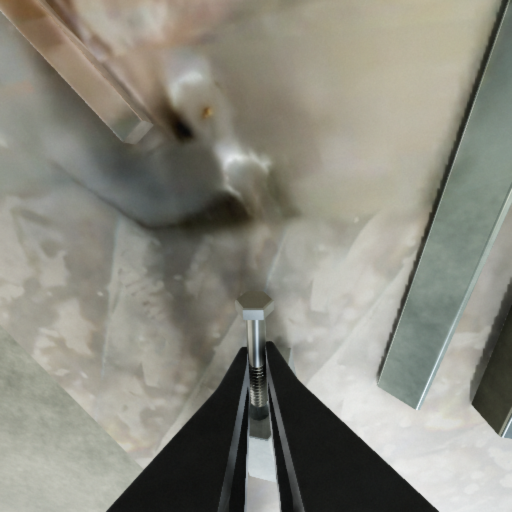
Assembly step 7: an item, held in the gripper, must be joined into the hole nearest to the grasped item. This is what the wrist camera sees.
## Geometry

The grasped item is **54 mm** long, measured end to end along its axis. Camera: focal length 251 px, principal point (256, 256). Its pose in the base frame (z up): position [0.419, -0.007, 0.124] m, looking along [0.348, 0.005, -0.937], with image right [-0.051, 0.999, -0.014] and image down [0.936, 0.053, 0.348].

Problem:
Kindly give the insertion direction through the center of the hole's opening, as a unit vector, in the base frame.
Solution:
[0.97, 0.25, 0.00]
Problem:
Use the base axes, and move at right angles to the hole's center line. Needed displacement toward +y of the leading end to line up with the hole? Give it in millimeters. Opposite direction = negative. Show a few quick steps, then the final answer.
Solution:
Move to the right ≈ -0.7 mm, along [-0.25, 0.94, -0.24]
Move away from the viewer ≈ -1.9 mm, along [0.06, -0.23, -0.97]
y: -0.7 × 0.94 + -1.9 × -0.23 = -0.2 mm
So: -0.2
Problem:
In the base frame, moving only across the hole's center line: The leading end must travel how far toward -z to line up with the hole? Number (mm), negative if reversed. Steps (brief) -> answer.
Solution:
Move to the right ≈ -0.7 mm, along [-0.25, 0.94, -0.24]
Move away from the viewer ≈ -1.9 mm, along [0.06, -0.23, -0.97]
z: -0.7 × -0.24 + -1.9 × -0.97 = 2.0 mm
So: -2.0
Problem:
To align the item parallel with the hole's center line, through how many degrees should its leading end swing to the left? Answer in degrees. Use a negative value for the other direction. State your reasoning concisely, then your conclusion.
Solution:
Leading end at (259, 400)
50 mm back along its center line: (254, 308)
If it were straight, that would be at (233, 308)
The difference has a component of 19.6 px to the right
At about 2.58 px/mm, that's 19.6 / 2.58 = 7.6 mm
Its tail end leans asin(7.6 / 50) = 9° that way, so its leading end points to the left
So: -9
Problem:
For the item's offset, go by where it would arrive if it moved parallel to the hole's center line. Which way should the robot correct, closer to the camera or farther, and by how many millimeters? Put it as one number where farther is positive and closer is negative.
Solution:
-1.9 mm
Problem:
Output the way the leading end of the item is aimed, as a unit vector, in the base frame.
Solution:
[1.00, 0.09, -0.03]
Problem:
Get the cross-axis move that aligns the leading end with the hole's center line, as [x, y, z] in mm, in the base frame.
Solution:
[0.1, -0.3, 2.0]
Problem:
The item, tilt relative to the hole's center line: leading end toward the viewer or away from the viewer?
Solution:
away
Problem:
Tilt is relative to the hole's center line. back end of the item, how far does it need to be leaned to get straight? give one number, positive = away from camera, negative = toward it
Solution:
+4°
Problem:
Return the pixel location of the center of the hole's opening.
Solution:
(259, 409)
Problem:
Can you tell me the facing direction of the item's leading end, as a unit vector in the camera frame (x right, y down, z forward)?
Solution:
[0.04, 0.93, 0.37]
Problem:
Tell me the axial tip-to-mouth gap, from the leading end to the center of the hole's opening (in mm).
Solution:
3.0 mm
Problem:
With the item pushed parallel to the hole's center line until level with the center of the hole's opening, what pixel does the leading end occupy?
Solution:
(260, 405)
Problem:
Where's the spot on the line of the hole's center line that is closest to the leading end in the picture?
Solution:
(258, 404)
